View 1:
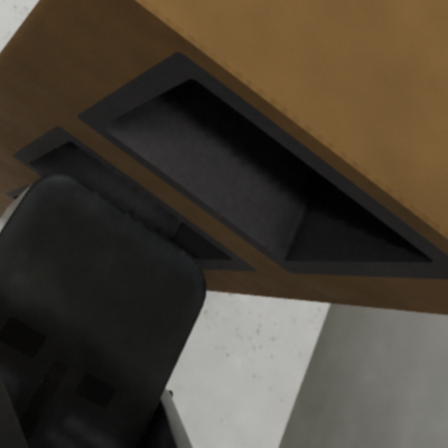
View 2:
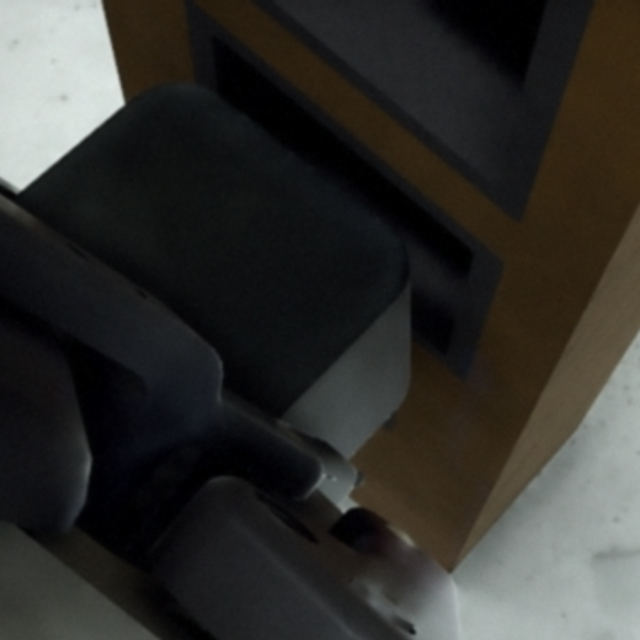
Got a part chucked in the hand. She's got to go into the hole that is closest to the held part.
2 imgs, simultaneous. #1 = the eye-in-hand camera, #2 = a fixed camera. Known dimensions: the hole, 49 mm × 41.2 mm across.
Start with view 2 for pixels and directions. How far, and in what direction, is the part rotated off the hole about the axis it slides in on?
5.3 degrees counterclockwise
